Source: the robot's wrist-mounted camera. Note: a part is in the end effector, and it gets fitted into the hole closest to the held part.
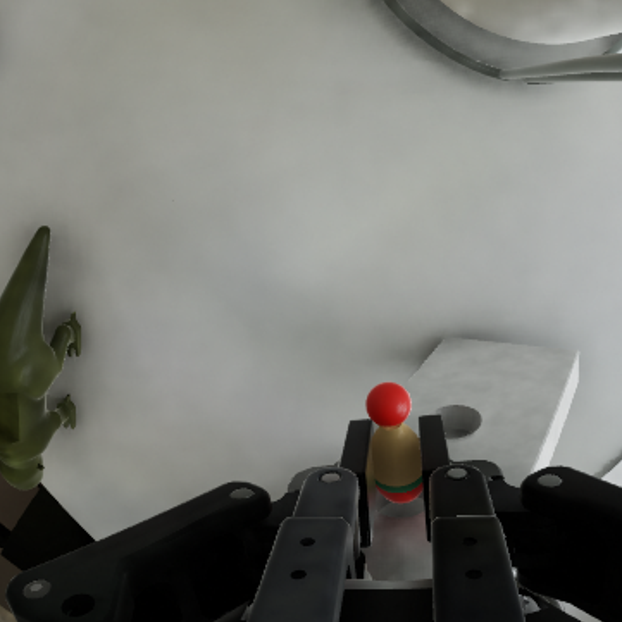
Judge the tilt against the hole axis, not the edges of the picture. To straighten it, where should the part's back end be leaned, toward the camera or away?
It should be leaned away from the camera.
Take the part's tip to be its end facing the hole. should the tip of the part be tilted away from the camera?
no
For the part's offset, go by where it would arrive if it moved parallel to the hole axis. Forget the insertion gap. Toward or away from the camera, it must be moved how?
Away from the camera
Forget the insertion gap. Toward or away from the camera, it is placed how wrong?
Too much toward the camera
